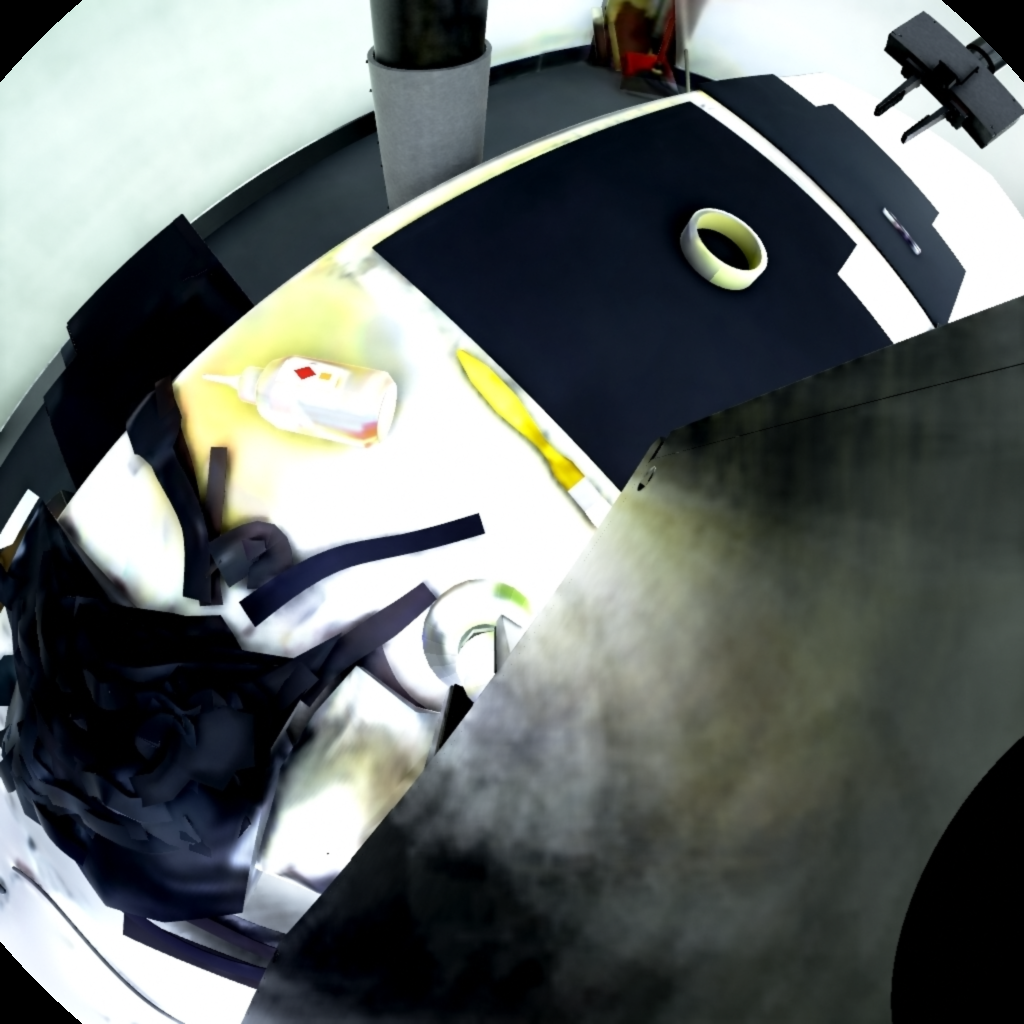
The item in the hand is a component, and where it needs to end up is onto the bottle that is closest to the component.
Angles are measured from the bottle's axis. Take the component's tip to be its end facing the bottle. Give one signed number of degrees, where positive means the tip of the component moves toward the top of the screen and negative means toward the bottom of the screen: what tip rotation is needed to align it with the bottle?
-20

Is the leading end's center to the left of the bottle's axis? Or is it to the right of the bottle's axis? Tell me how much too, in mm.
right, 0.3 mm

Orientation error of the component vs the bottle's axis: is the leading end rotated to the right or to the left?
left

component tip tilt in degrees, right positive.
-11

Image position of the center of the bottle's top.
(486, 655)

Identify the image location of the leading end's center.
(488, 659)

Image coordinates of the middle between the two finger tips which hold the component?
(497, 669)

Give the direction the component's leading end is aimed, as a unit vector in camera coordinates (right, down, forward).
[-0.29, -0.22, 0.93]

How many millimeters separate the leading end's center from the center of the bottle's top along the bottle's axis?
Can't tell exactly when looking along the axis: roughly 0 to 22 mm. A side view would help.

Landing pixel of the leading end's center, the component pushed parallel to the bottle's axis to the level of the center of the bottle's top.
(487, 654)

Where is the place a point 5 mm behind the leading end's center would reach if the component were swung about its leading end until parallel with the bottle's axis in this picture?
(489, 661)

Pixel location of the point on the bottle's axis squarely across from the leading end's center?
(487, 659)

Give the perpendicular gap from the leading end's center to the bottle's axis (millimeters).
0.5 mm
